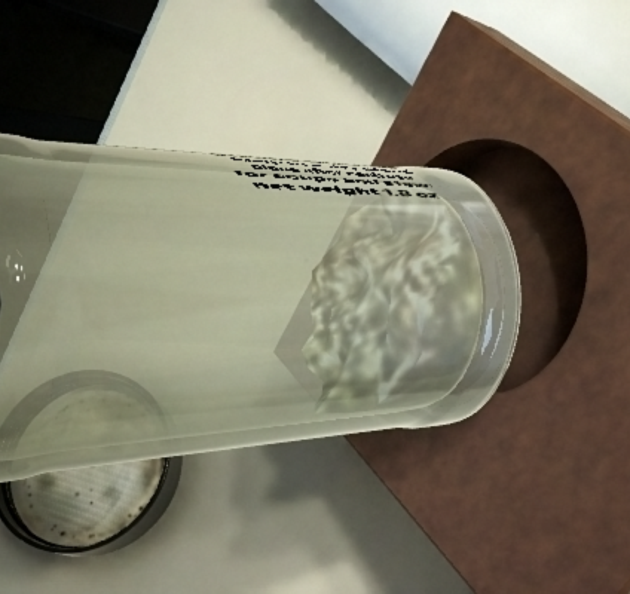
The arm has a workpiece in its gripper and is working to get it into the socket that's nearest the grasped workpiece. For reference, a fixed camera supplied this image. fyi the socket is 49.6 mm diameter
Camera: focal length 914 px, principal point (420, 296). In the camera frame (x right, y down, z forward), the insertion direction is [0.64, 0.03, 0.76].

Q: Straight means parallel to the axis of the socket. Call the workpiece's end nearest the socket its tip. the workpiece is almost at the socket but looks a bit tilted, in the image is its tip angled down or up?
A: its tip is angled up.

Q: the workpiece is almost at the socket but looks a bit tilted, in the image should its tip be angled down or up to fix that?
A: its tip should be angled down.

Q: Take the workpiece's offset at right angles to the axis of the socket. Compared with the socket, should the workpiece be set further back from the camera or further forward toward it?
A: Further forward

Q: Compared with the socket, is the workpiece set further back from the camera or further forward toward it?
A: Further back

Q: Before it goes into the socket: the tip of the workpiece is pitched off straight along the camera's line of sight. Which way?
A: Toward the lens

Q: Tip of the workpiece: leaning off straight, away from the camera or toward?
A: Toward
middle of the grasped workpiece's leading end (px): (439, 296)
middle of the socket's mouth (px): (474, 267)
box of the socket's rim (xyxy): [380, 138, 587, 395]
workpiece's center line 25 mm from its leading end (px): (325, 299)
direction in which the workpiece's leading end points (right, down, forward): [0.81, -0.02, 0.59]
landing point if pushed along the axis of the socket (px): (459, 297)
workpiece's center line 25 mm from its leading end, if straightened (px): (346, 292)
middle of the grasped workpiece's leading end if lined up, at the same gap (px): (454, 265)
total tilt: 14 deg
